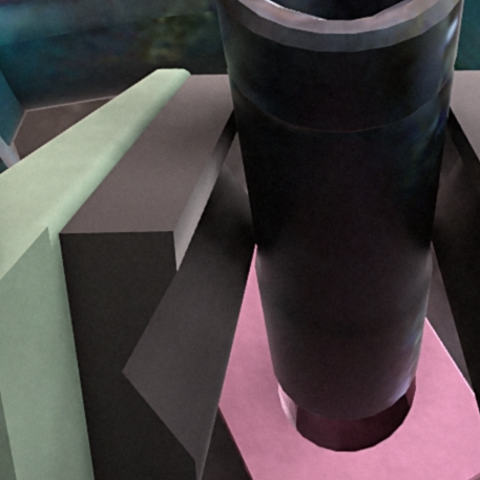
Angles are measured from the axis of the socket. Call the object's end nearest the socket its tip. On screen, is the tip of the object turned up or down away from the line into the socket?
down
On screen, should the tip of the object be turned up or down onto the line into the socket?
up
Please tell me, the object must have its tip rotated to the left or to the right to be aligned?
To the right.
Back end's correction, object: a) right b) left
b
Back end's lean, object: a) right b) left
a
